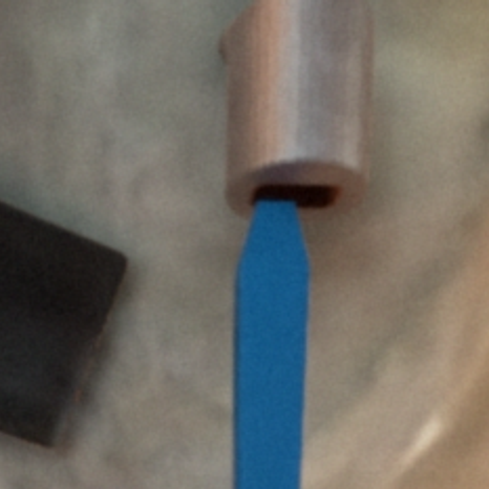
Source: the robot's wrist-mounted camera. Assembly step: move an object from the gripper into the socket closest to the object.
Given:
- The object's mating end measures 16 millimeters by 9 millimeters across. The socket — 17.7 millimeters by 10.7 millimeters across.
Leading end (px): (273,206)
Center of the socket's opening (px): (295,196)
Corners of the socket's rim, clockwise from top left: (258,183), (342,185), (329,208), (250,206)
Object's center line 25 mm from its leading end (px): (270,331)
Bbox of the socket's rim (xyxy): [250, 183, 342, 208]
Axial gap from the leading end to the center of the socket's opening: 3 mm
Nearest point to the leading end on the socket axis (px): (294,210)
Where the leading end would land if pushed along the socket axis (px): (273,193)
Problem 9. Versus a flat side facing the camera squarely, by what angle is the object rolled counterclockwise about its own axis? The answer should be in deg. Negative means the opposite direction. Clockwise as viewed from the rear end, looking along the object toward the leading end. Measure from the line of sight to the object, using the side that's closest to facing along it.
-10
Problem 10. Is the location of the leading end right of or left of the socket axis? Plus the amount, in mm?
5 mm left
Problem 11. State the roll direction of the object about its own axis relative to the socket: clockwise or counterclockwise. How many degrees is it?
1° clockwise
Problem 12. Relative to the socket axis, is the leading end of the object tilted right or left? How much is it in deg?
0°
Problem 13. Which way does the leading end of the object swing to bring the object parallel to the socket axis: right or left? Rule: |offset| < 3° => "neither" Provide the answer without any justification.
neither
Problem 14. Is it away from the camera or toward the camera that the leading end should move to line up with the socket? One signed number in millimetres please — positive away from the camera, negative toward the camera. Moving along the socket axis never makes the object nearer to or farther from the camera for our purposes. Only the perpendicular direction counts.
2
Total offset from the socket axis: 5 mm
